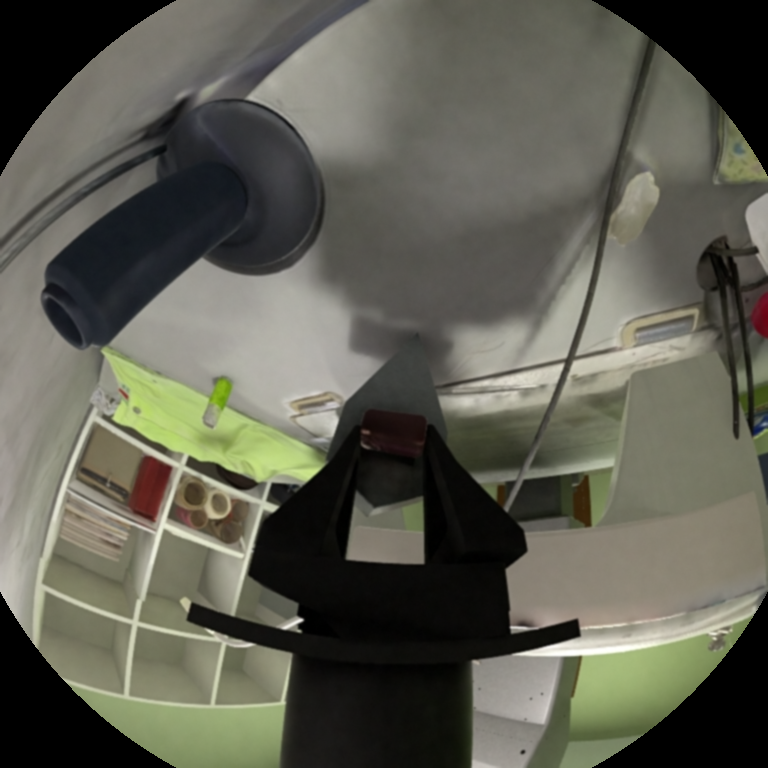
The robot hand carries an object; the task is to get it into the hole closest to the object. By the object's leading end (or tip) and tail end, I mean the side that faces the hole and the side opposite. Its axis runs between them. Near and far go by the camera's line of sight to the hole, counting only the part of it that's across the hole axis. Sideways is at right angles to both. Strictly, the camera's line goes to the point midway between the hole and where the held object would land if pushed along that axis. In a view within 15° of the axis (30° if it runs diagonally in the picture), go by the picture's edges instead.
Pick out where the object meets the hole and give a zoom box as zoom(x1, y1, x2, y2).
zoom(330, 390, 440, 500)
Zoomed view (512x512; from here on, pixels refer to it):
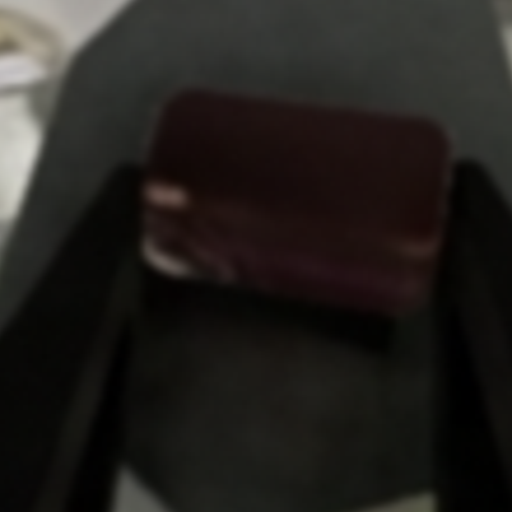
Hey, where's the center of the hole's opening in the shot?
[282, 258]
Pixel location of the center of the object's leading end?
[292, 241]
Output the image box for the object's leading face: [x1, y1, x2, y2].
[145, 163, 439, 322]
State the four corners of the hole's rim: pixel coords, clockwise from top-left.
[159, 156], [433, 236], [409, 361], [121, 280]
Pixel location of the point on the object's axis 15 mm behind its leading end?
[281, 186]
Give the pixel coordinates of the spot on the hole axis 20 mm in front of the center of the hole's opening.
[319, 192]
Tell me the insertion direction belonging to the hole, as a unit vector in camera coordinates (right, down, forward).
[-0.17, 0.52, 0.83]
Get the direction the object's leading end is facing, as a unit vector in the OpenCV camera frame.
[0.11, 0.55, 0.83]
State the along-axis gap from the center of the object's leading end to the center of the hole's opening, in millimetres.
5.1
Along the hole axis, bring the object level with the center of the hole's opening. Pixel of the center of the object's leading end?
[284, 256]
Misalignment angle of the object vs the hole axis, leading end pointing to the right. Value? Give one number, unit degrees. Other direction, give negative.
15
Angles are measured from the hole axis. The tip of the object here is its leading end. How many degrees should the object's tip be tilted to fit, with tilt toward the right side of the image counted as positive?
-15°
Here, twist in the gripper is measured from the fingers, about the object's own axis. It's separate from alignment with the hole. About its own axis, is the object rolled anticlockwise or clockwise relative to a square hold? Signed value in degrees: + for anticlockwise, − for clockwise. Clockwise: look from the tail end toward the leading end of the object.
-9
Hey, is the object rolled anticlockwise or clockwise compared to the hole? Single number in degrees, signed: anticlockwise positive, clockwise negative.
1
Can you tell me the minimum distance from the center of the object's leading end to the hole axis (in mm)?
0.4
